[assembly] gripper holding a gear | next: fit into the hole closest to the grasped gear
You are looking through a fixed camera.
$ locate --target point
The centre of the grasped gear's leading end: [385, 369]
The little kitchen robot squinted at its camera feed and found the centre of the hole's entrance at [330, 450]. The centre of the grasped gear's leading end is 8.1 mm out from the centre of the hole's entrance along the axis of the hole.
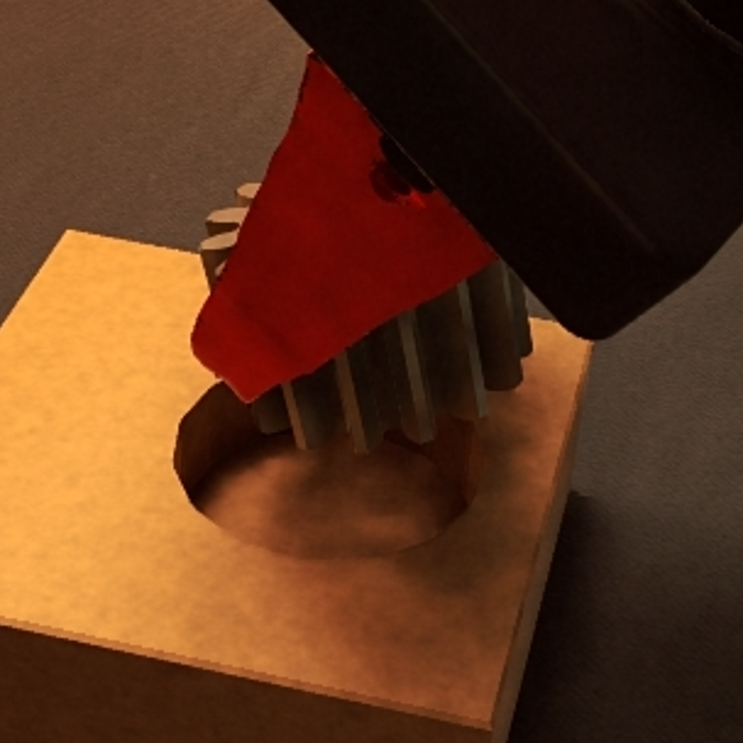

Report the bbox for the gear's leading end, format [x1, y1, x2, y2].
[240, 293, 533, 455]

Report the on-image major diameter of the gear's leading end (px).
297 px

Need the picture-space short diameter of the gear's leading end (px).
153 px

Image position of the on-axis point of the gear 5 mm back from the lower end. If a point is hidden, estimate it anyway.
[379, 339]

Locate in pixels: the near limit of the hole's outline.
[322, 561]

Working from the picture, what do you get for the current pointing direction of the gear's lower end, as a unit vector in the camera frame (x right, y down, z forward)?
[0.16, 0.78, 0.60]

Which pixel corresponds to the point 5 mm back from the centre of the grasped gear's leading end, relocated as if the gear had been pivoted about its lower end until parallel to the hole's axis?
[387, 341]

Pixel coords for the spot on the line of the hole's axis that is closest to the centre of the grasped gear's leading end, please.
[331, 407]

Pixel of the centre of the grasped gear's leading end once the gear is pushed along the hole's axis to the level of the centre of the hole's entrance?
[383, 412]

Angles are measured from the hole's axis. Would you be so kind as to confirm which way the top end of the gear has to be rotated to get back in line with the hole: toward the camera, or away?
Toward

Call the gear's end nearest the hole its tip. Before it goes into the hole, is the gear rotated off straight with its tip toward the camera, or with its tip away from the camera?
It's rotated with its tip toward the camera.

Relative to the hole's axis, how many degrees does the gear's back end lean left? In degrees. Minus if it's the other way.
+13

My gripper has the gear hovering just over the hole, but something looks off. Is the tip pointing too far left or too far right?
Too far right.

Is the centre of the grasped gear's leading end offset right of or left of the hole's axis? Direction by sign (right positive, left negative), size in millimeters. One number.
+7

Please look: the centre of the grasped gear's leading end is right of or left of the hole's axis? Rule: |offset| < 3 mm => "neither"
Right

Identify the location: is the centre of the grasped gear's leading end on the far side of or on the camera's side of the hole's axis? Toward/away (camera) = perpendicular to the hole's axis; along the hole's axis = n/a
Far side

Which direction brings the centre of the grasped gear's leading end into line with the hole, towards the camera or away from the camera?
Towards

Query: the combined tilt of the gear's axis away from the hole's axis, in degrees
15°
